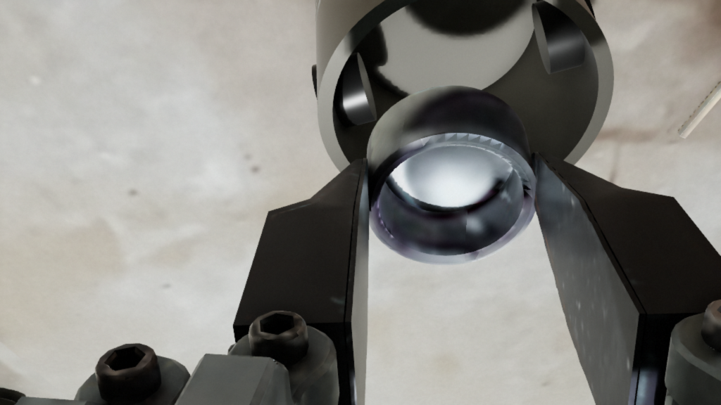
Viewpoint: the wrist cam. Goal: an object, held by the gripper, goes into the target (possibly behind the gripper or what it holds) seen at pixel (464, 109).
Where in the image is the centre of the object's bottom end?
[446, 151]

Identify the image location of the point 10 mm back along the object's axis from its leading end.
[450, 184]

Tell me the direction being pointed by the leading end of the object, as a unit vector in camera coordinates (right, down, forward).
[0.01, -0.65, 0.76]

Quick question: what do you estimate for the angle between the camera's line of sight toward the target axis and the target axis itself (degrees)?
37

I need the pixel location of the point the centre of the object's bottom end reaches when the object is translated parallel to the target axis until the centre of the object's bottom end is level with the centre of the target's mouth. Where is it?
[434, 96]

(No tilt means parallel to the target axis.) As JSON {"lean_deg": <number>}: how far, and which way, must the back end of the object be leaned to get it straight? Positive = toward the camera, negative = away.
{"lean_deg": -3}

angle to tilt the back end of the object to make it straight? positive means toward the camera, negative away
-3°

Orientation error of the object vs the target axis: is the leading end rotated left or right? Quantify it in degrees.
3 degrees right

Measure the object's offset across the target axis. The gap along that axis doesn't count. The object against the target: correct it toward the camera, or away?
away
